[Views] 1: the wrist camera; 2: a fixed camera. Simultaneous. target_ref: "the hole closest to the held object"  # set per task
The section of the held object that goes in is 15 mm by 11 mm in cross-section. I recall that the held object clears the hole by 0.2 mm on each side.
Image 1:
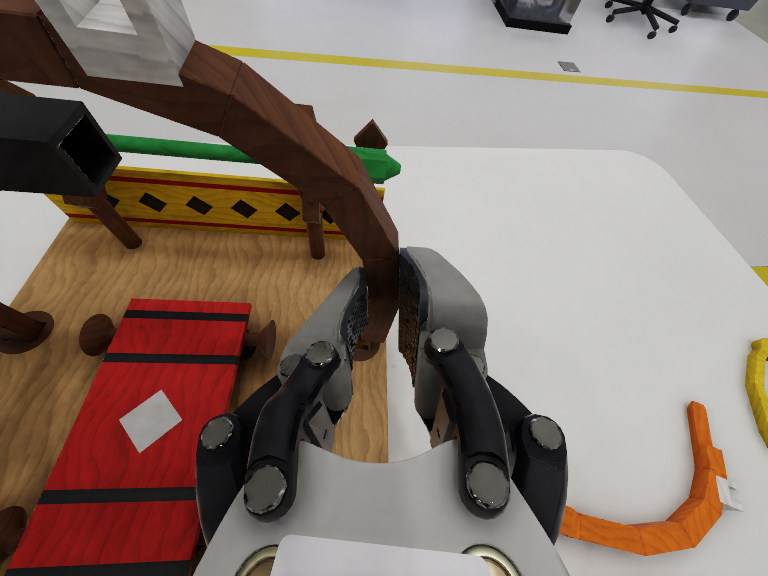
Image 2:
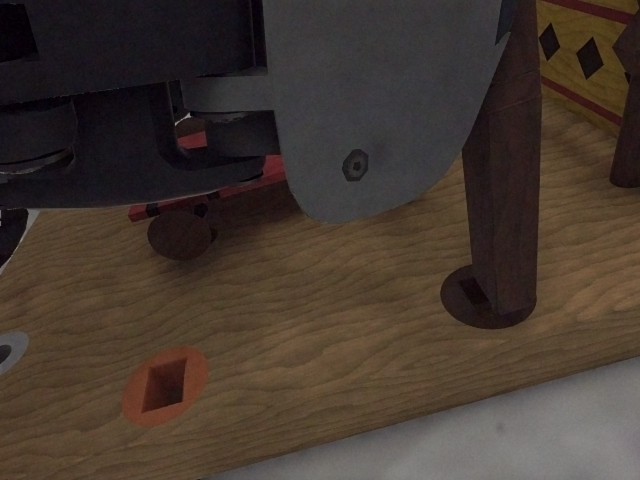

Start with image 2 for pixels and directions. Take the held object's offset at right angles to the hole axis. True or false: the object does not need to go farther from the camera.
False

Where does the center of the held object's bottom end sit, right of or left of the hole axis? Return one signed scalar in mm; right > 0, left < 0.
4.7

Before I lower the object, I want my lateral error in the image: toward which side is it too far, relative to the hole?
The right.

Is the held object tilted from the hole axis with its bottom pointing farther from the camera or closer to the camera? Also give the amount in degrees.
2° farther

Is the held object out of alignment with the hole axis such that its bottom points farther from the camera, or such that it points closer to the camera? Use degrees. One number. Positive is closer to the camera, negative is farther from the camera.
-2

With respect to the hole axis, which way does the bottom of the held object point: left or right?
right

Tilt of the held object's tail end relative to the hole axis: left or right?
left
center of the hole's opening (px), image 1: x=359, y=340
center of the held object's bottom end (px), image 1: x=372, y=336
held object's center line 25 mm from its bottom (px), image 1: x=376, y=322
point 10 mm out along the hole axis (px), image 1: x=360, y=335
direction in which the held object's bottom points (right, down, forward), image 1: [-0.12, 0.45, 0.89]
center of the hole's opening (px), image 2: x=486, y=293
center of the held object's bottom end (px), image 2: x=503, y=295
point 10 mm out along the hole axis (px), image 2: x=487, y=270
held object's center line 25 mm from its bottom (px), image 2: x=501, y=229
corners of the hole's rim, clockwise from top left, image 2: x=458, y=281, x=493, y=272, x=518, y=306, x=479, y=317
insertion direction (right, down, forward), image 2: [0.22, 0.76, 0.61]
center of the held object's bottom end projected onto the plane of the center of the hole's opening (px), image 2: x=502, y=311
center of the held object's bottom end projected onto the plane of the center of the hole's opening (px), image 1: x=371, y=339

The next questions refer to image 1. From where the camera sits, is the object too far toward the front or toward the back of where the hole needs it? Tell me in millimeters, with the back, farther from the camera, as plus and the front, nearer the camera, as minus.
+2.3 mm
